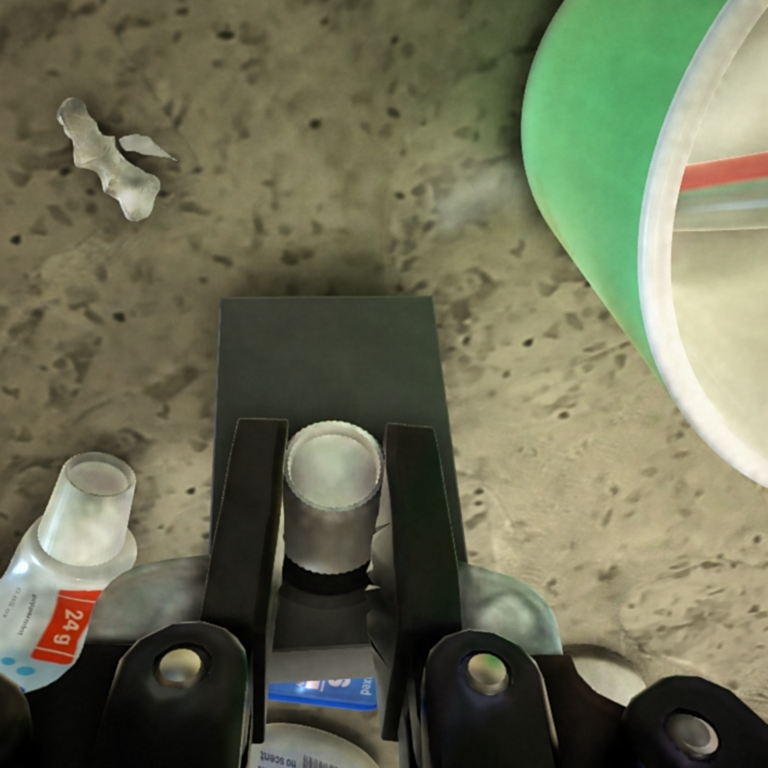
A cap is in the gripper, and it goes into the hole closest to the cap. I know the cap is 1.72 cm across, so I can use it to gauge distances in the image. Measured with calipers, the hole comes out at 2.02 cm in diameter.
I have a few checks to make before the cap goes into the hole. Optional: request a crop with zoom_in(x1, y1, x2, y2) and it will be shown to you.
zoom_in(200, 470, 420, 690)
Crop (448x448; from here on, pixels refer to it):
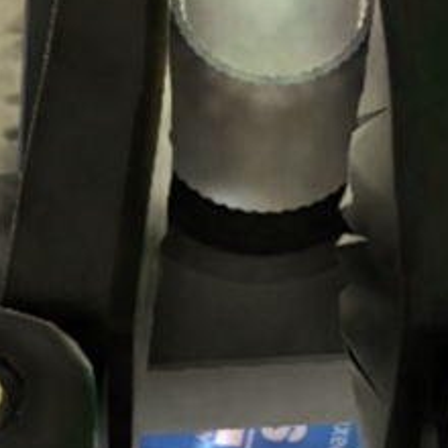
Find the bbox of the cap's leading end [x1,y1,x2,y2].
[149, 7, 379, 216]
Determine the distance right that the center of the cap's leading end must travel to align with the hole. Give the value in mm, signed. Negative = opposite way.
-0.1
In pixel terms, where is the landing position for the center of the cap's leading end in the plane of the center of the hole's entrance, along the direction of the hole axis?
(264, 123)
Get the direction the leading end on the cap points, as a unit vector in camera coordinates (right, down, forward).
[-0.09, 0.59, 0.80]
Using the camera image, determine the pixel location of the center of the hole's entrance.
(262, 126)
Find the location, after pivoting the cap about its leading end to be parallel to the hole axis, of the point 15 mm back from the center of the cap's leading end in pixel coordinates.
(270, 23)
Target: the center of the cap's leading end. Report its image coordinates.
(265, 107)
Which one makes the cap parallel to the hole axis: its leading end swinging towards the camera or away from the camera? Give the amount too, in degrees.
Away, 4°
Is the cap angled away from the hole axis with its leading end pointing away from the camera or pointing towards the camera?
Towards
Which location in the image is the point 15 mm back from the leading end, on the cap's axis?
(273, 9)
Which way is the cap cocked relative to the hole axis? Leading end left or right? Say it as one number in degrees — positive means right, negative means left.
0
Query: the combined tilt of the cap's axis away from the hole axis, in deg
4°
